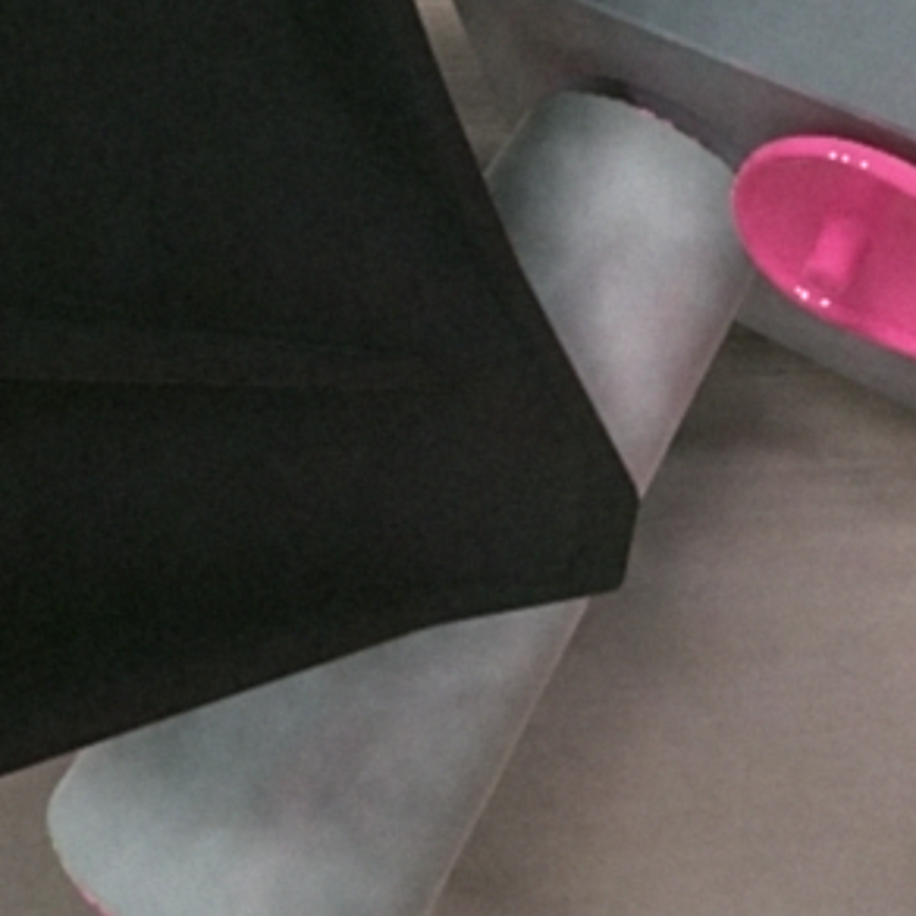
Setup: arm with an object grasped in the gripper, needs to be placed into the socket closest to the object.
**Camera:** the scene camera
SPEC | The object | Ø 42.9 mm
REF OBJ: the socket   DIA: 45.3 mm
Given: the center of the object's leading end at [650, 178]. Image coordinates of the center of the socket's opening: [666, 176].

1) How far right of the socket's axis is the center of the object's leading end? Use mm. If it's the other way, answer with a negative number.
-2
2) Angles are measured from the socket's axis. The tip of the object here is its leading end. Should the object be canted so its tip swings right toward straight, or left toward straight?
Right
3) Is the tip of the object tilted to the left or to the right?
The tip is tilted to the left.
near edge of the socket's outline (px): [705, 119]
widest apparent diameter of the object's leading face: 275 px
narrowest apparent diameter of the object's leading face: 110 px
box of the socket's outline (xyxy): [543, 74, 796, 262]
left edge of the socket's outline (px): [544, 97]
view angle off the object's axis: 67°
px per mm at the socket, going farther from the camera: 2.6
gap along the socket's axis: 1 mm
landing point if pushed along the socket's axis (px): [655, 172]
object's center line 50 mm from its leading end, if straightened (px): [464, 462]
